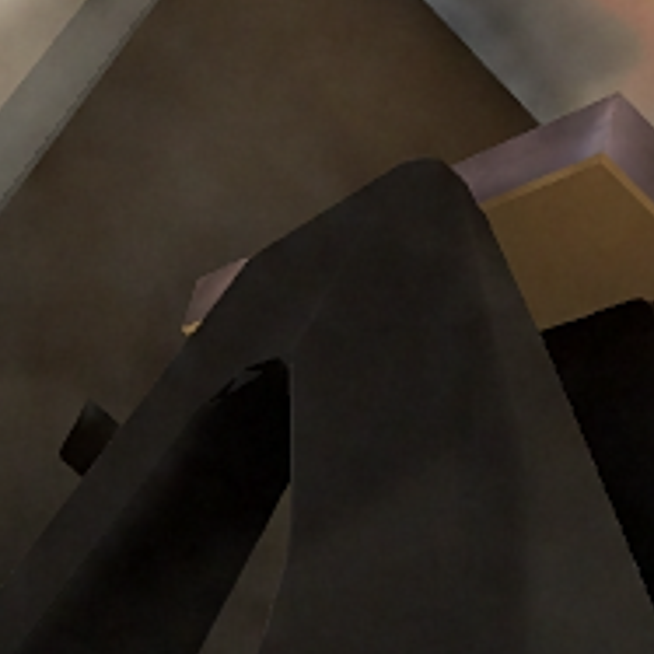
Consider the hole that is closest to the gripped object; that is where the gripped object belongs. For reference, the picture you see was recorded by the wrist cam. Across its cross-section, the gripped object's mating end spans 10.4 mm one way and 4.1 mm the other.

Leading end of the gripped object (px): [234, 355]
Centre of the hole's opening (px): [138, 482]
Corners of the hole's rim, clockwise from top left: [88, 396], [217, 510], [187, 568], [53, 453]
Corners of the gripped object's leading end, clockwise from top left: [187, 283], [300, 375], [281, 427], [164, 334]
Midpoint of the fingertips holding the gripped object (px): [445, 266]
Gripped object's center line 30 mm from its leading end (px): [612, 218]
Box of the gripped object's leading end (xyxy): [164, 283, 300, 427]
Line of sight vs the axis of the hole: 38°
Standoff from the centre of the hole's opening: 3.9 mm
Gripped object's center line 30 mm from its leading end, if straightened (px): [589, 170]
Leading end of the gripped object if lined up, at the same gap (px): [176, 464]
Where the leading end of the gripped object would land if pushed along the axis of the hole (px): [197, 375]

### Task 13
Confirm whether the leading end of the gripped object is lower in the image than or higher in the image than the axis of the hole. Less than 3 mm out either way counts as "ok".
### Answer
Higher

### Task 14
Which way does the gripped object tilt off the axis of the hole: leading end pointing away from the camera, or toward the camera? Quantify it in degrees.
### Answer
0°

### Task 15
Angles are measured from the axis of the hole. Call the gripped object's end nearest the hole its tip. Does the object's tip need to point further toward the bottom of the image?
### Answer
Yes

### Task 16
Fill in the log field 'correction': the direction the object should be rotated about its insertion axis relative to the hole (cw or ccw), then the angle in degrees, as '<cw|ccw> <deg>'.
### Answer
cw 8

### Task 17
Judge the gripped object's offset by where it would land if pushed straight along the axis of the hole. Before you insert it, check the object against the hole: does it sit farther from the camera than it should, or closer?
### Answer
Farther
